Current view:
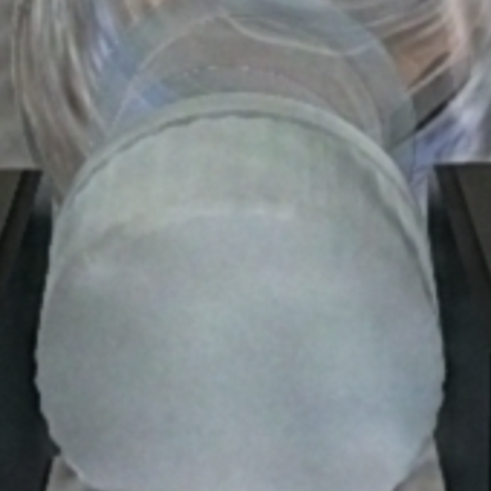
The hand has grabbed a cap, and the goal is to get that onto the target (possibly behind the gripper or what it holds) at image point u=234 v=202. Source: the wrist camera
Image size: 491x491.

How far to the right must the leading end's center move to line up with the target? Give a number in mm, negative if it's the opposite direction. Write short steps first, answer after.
Leading end at (239, 266), target at (234, 202)
Gap along the axis ≈ 14.2 mm
Pushed straight on, it lands at (253, 203)
Its miss has a component of 18.9 px to the right
Scale that way ≈ 11.53 px/mm
Offset = 18.9 / 11.53 = 1.6 mm
Answer: -1.6
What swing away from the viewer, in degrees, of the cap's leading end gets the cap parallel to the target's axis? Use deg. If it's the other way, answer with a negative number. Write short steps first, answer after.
If it were straight, the cap would be seen about 23° from end-on
It's seen about 31° from end-on
Its rear end leans 31 - 23 = 8° away from the viewer, so its leading end points toward the viewer
Answer: 8
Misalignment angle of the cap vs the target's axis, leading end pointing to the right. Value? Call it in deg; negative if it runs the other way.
-6
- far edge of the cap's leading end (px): (200, 427)
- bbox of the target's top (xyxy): [92, 65, 378, 336]
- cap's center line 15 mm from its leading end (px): (236, 374)
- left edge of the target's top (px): (93, 169)
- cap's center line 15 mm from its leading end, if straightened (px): (222, 347)
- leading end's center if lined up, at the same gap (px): (219, 266)
